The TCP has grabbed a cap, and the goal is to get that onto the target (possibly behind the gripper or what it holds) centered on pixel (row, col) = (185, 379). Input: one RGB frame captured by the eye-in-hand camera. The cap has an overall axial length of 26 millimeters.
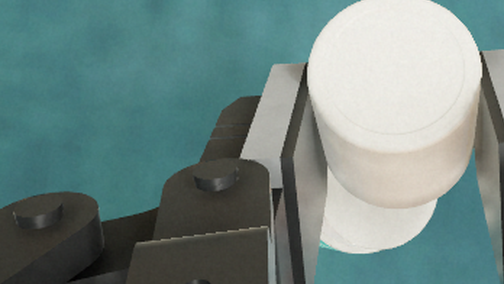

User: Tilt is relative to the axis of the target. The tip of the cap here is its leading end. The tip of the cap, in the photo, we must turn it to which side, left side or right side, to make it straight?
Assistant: left
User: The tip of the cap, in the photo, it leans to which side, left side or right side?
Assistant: right
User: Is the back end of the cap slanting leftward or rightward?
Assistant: It slants leftward.
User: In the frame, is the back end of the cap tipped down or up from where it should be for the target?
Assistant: up
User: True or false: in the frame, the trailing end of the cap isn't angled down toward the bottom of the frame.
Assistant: True
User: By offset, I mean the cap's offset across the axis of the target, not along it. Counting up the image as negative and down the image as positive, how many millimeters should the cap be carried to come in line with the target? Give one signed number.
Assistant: +7.8 mm
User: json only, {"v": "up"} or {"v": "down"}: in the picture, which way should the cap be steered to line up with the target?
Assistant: {"v": "down"}
